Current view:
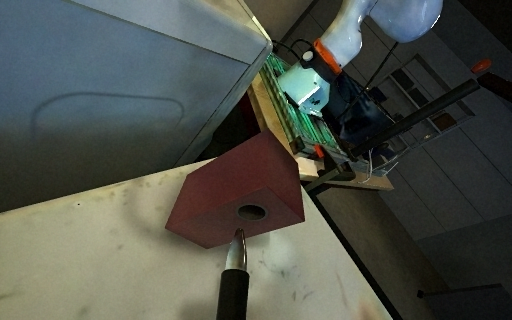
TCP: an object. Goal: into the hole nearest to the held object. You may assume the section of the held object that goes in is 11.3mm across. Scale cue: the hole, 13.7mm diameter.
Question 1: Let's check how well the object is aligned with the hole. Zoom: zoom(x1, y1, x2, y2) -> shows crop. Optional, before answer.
zoom(140, 150, 310, 320)
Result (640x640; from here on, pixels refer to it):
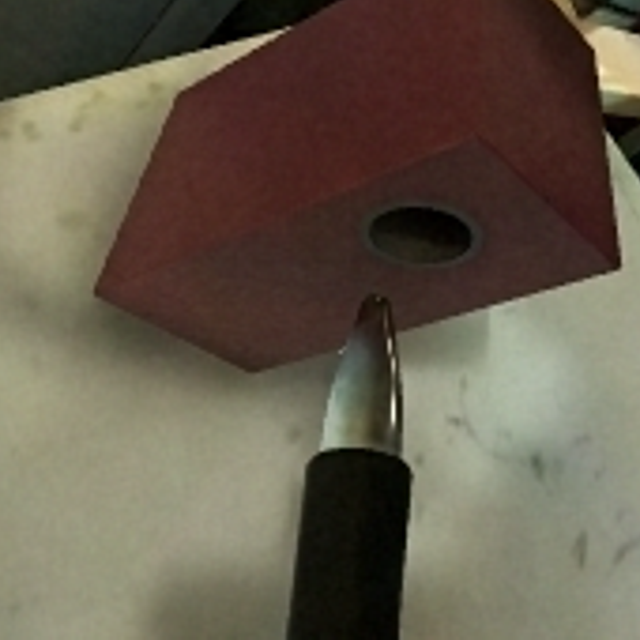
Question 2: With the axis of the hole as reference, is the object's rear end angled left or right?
Right
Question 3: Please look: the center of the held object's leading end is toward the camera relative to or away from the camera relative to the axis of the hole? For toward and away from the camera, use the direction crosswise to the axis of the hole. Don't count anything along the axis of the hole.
Away
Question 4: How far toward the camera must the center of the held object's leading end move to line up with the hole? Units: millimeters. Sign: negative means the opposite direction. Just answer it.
1.7
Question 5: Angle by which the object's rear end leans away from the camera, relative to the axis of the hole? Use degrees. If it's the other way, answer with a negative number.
-2
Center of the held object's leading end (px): (376, 298)
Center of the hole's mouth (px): (420, 236)
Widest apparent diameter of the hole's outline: 104 px
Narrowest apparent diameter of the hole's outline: 55 px
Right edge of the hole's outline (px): (472, 242)
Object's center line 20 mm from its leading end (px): (359, 476)
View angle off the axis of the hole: 59 degrees
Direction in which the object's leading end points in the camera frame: [0.03, -0.67, 0.74]
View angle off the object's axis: 62 degrees
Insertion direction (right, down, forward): [0.07, -0.69, 0.72]
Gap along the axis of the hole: 8.3 mm
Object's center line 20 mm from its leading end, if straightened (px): (352, 477)
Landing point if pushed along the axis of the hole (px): (384, 239)
